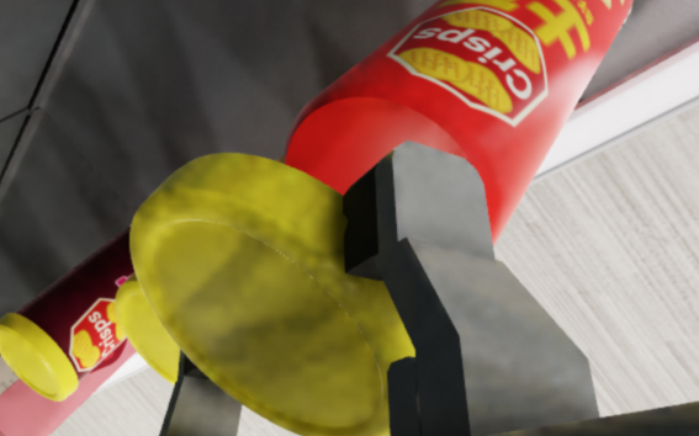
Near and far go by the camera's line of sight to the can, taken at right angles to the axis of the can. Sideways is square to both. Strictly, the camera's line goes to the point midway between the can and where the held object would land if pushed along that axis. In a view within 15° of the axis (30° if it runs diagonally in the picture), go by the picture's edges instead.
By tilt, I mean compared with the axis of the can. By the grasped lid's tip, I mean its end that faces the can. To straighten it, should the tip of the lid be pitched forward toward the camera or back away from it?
The tip should be pitched back away from the camera.
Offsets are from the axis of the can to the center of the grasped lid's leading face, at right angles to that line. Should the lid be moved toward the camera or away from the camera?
away from the camera
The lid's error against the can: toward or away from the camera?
Toward
